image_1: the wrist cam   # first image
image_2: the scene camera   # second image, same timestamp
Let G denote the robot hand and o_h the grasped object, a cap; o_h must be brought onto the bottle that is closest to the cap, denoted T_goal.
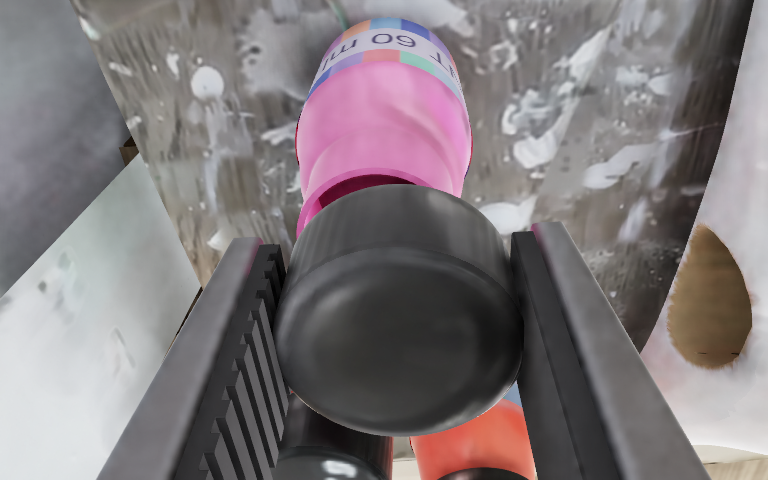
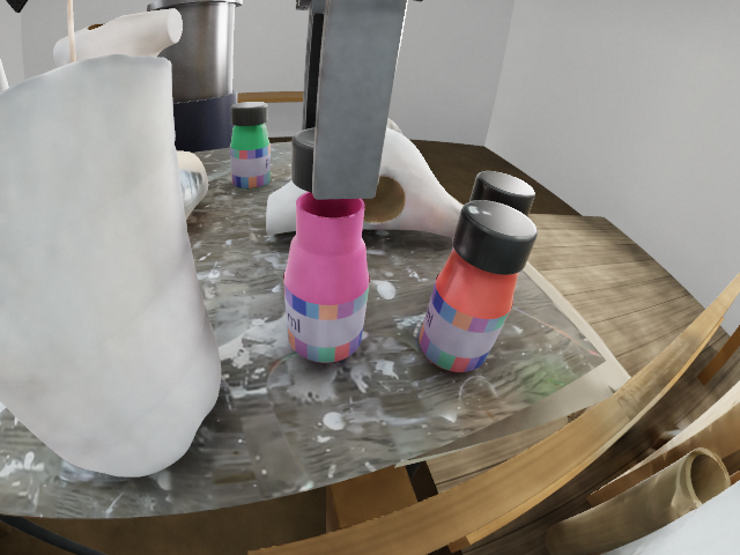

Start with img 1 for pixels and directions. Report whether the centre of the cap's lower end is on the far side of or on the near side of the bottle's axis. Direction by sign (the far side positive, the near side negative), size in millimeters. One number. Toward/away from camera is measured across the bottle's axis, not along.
2

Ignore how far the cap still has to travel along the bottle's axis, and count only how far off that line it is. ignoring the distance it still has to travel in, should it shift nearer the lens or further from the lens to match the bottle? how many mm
nearer the lens, 2 mm

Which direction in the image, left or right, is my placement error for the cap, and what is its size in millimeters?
Right, 4 mm

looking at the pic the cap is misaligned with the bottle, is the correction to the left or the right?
to the left
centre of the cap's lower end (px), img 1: [399, 281]
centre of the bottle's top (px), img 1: [377, 240]
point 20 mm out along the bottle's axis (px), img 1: [371, 316]
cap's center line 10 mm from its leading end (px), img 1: [399, 321]
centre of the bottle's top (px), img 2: [330, 202]
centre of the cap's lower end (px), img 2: [335, 177]
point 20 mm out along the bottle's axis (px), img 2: [333, 156]
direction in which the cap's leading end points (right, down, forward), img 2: [-0.10, 0.78, 0.62]
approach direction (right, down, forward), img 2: [-0.11, 0.78, 0.61]
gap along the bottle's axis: 9 mm
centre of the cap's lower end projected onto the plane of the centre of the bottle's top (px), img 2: [333, 198]
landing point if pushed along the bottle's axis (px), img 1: [400, 248]
